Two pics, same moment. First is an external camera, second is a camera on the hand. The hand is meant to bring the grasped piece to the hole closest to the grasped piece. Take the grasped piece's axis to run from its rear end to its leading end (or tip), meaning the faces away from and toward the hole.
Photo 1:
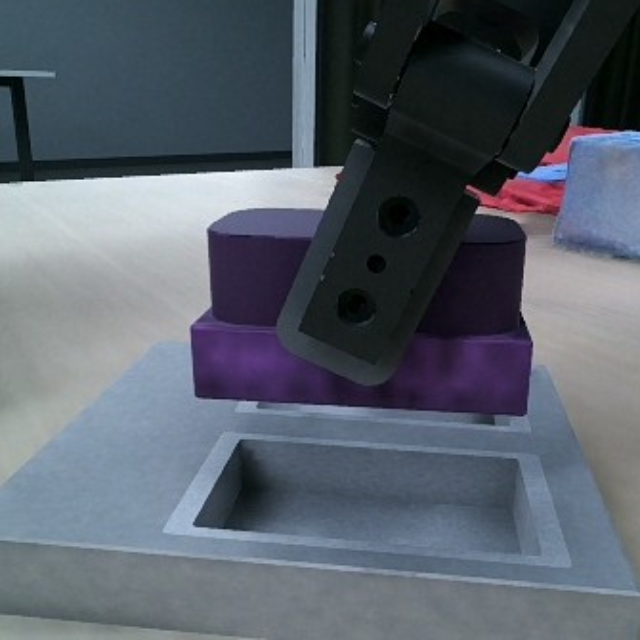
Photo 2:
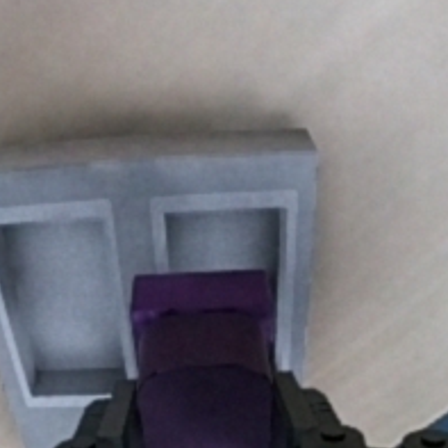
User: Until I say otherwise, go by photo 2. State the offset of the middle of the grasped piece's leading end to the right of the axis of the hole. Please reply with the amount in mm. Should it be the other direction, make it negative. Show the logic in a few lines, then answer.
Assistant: Leading end at (203, 368), hole at (226, 308)
Gap along the axis ≈ 22.5 mm
Pushed straight in, it lands at (201, 317)
Its miss has a component of 25.9 px to the left
Scale that way ≈ 3.39 px/mm
Offset = 25.9 / 3.39 = 7.6 mm
=> -7.6

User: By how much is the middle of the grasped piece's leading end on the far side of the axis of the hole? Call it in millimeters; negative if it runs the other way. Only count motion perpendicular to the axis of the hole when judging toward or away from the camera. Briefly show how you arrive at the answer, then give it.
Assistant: Photo 2: leading end at (203, 368), hole at (226, 308)
Photo 1: leading end at (365, 374), hole at (371, 489)
Let g be the gap along the axis, d the offset away from photo 2's camera, and s the offset to the right in photo 2
s ≈ -7.6 mm
In photo 2 it looks 15.1 mm out along the axis: 0.59 g + 0.81 d + 0.03 s = 15.1
In photo 1 it looks 23.1 mm out along the axis: 0.84 g + 0.02 d - 0.55 s = 23.1
Solving: g = 22.5 mm, d = 2.6 mm
=> 2.6

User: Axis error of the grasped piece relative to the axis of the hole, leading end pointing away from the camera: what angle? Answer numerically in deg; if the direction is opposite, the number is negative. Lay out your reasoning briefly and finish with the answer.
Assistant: Leading end at (203, 368)
20 mm back along its center line: (206, 423)
If it were straight, that would be at (206, 422)
The difference has a component of 1.2 px further from the camera
At about 2.82 px/mm, that's 1.2 / 2.82 = 0.4 mm
Its rear end leans asin(0.4 / 20) = 1° that way, so its leading end points nearer to the camera
=> -1
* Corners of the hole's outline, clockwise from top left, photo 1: (239, 437), (518, 458), (542, 556), (191, 526)
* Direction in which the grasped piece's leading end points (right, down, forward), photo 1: [-0.01, 0.95, 0.30]
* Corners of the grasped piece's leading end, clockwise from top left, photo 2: (133, 273), (266, 267), (259, 441), (154, 446)
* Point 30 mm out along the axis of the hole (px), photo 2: (233, 378)
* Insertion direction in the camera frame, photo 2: [-0.05, -0.59, 0.80]
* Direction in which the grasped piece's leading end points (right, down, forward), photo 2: [-0.06, -0.61, 0.79]
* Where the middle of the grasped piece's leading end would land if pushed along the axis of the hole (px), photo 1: (361, 468)
